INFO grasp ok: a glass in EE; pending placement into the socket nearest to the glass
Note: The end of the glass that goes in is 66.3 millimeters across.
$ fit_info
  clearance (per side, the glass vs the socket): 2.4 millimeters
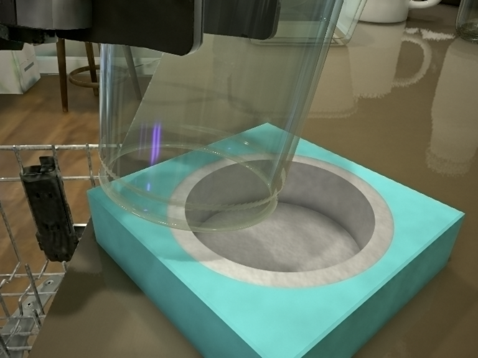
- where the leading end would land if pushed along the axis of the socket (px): [191, 206]
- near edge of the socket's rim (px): [287, 272]
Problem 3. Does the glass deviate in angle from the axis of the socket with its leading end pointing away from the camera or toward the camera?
toward
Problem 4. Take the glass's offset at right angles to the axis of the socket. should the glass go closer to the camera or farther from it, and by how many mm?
farther from the camera, 2 mm
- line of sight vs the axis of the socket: 55 degrees
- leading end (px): [190, 183]
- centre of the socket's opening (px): [278, 205]
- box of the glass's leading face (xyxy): [98, 146, 276, 234]
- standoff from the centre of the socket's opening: 11 mm
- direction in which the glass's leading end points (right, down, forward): [-0.20, 0.88, 0.44]
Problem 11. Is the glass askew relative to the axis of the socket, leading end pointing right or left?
left
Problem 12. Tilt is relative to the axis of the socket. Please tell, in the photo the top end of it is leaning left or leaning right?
right
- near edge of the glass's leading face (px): [181, 232]
